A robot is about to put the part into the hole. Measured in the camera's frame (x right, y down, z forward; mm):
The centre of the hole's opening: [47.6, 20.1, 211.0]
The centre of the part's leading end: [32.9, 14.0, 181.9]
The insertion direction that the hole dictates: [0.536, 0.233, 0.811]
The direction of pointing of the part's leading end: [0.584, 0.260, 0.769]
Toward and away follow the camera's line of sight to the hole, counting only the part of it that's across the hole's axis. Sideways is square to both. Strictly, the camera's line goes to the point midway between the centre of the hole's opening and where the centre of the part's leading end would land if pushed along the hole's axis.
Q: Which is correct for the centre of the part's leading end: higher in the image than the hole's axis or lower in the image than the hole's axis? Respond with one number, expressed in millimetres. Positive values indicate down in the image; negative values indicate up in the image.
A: 0
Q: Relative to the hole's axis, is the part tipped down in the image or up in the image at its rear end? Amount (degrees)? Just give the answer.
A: 0°
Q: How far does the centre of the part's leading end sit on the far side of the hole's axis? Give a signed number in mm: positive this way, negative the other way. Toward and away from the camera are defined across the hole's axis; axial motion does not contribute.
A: -4
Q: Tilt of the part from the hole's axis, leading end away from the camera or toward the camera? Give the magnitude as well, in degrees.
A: Toward, 4°
